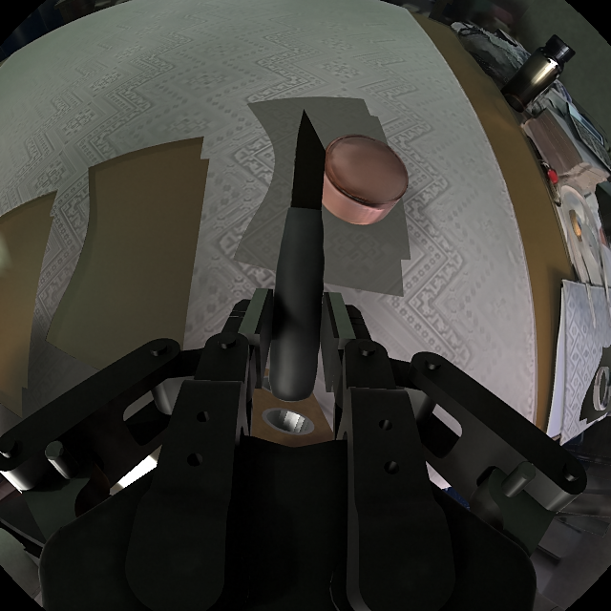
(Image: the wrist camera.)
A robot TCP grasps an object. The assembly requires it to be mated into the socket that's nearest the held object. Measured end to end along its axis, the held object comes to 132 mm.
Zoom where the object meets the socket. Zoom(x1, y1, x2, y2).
zoom(190, 190, 440, 440)
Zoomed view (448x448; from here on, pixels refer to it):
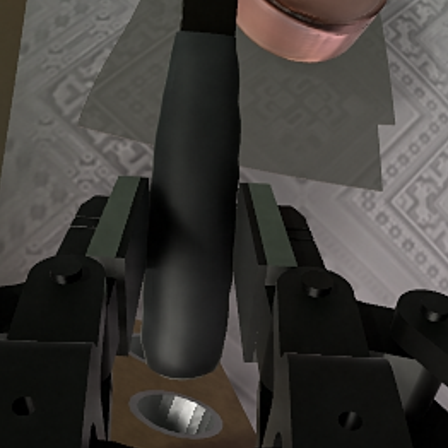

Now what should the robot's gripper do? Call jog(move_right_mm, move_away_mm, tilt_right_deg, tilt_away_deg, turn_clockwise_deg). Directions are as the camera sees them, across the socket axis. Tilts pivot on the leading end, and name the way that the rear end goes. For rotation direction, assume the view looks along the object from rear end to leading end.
jog(2.9, 2.6, 13, 2, 0)

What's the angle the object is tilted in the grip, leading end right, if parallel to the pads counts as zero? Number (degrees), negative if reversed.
-2
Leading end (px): (180, 373)
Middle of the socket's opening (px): (176, 413)
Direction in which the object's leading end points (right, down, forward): [-0.10, 0.97, 0.21]
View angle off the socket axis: 56°
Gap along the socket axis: 14.5 mm
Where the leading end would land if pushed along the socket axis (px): (164, 414)
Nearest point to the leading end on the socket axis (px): (192, 372)
